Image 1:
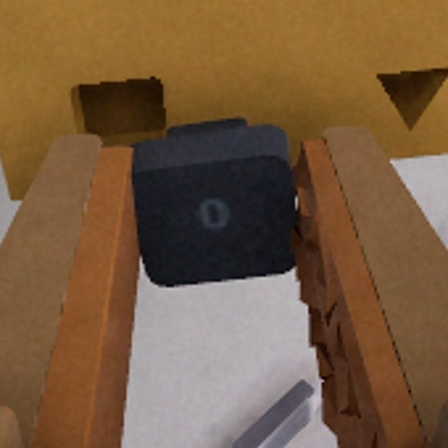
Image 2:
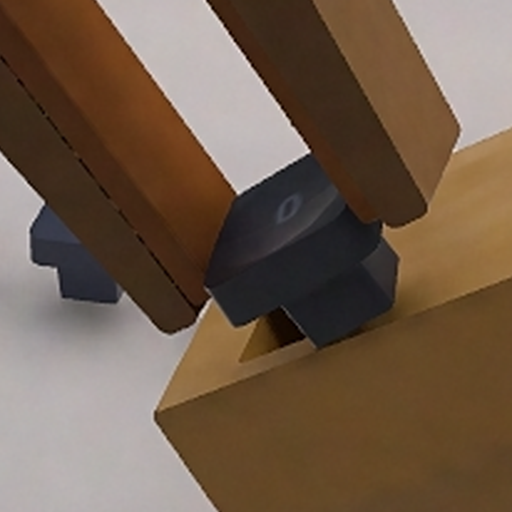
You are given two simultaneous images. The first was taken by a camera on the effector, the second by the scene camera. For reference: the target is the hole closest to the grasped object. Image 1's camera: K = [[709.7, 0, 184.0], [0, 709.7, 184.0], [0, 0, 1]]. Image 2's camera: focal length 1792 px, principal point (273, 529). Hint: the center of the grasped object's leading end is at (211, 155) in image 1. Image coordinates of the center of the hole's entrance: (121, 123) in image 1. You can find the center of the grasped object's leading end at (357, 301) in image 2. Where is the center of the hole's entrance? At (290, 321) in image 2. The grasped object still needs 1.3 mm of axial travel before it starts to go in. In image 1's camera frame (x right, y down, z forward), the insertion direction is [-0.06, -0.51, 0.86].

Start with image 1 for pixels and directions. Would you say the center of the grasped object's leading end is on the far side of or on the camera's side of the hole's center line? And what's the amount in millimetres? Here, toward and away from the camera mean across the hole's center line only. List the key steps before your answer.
Image 1: leading end at (211, 155), hole at (121, 123)
Image 2: leading end at (357, 301), hole at (290, 321)
Let g be the gap along the axis, d the offset away from image 1's camera, and s the offset to the right in image 1
s ≈ 9.3 mm
In image 1 it looks 3.0 mm out along the axis: 0.44 g + 0.89 d - 0.13 s = 3.0
In image 2 it looks -1.7 mm out along the axis: 0.93 g - 0.31 d - 0.18 s = -1.7
Solving: g = 1.3 mm, d = 4.1 mm
Answer: 4.1 mm to the far side

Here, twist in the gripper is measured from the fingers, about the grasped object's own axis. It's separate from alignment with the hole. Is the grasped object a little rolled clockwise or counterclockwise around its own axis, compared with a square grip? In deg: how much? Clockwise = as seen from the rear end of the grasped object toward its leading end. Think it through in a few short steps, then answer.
Across its leading end, its midline runs from (171, 160) to (251, 149)
Square in the fingers, that would run from (171, 156) to (251, 153)
So it's rolled about 7° counterclockwise
Answer: 7 deg counterclockwise

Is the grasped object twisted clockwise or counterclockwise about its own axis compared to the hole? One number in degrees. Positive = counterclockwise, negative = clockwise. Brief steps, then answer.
Across its leading end, its midline runs from (171, 160) to (251, 149)
Matched to the hole, that would run from (171, 157) to (251, 152)
So it's rolled about 5° counterclockwise
Answer: 5

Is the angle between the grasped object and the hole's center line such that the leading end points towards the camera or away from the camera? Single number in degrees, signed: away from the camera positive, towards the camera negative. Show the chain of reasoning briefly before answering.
If it were straight, the grasped object would be seen about 29° from end-on
It's seen about 36° from end-on
Its rear end leans 36 - 29 = 7° away from the camera, so its leading end points towards the camera
Answer: -7
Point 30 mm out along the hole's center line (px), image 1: (115, 312)
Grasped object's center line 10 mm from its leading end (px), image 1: (214, 215)
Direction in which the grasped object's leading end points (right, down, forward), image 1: [0.00, -0.62, 0.79]
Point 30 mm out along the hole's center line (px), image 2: (118, 49)
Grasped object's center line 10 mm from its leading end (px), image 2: (292, 221)
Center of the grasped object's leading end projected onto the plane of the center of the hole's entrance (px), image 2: (364, 313)
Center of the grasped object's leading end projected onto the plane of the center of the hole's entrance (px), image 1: (210, 149)

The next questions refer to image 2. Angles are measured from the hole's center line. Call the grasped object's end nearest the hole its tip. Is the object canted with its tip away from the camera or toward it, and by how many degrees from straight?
Tip away from the camera, 4°

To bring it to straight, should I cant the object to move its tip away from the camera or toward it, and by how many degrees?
Tip toward the camera, 4°
